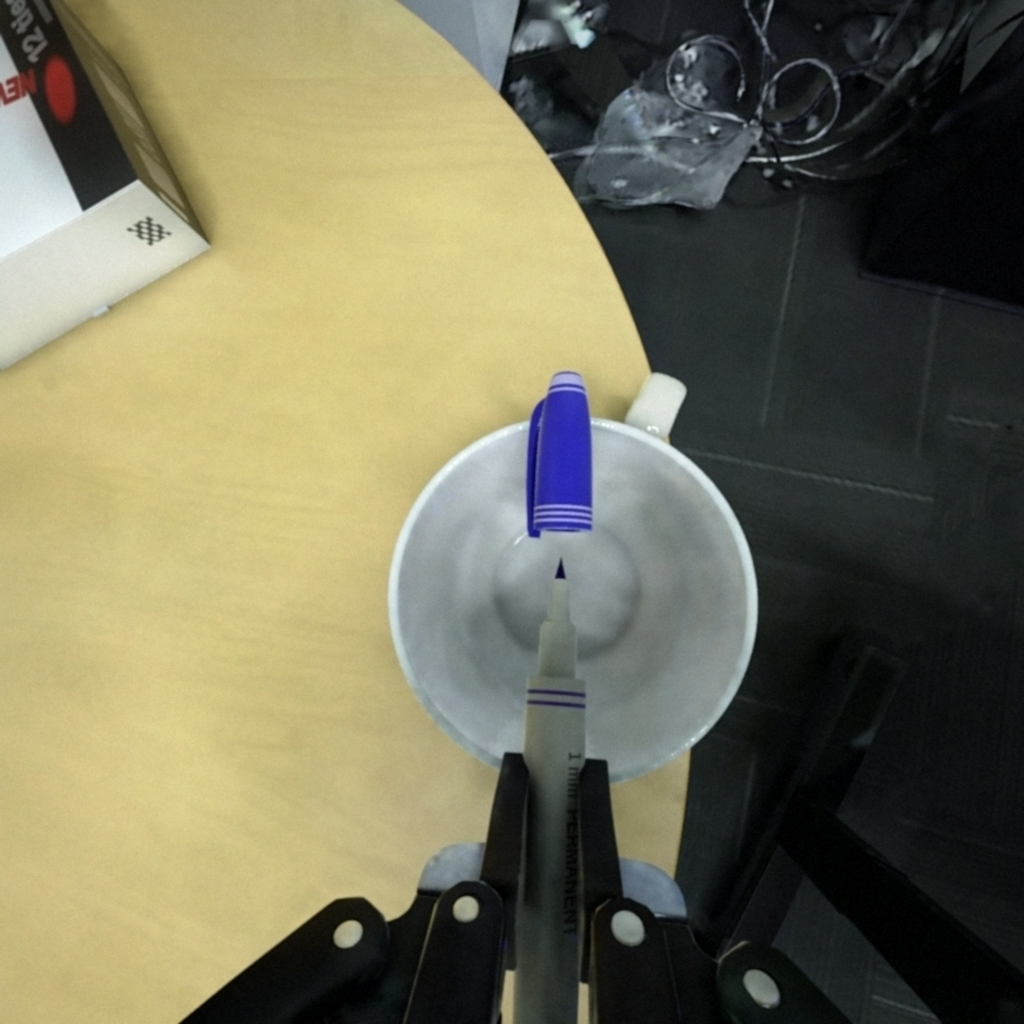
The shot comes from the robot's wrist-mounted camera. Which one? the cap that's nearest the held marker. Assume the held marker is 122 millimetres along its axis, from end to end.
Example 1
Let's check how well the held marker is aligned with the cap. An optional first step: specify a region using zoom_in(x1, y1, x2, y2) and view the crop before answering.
zoom_in(510, 480, 680, 650)
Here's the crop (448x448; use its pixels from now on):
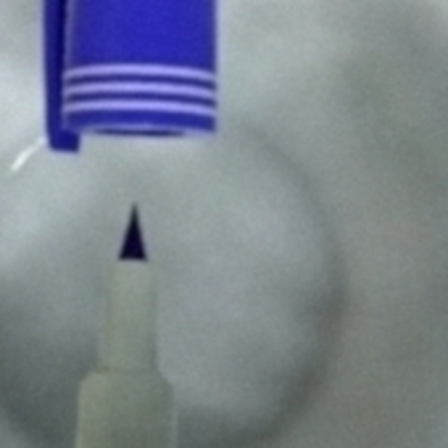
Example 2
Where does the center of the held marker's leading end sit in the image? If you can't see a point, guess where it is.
[134, 197]
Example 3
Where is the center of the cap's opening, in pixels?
[139, 132]
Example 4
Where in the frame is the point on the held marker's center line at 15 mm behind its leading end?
[130, 330]
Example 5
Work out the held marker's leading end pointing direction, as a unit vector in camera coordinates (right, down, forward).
[0.07, -0.92, 0.38]
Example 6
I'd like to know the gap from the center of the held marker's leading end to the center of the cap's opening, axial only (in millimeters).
7.9
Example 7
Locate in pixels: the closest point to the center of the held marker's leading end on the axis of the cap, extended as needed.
[137, 199]
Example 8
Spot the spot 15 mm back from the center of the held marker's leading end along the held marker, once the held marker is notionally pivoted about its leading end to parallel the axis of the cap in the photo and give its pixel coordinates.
[131, 333]
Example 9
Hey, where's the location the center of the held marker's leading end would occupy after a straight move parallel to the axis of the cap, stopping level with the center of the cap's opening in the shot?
[136, 127]
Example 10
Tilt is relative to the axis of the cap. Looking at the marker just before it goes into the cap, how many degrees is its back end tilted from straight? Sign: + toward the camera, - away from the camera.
+16°
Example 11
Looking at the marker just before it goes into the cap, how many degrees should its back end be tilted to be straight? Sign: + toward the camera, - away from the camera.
-16°
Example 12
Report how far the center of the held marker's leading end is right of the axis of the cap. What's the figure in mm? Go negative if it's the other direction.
-0.3
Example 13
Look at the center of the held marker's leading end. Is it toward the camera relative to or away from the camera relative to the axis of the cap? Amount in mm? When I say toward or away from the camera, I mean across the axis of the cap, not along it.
Hard to tell from this view: probably between 18.0 mm toward and 2.0 mm toward. I'd look again from closer, or from another side.
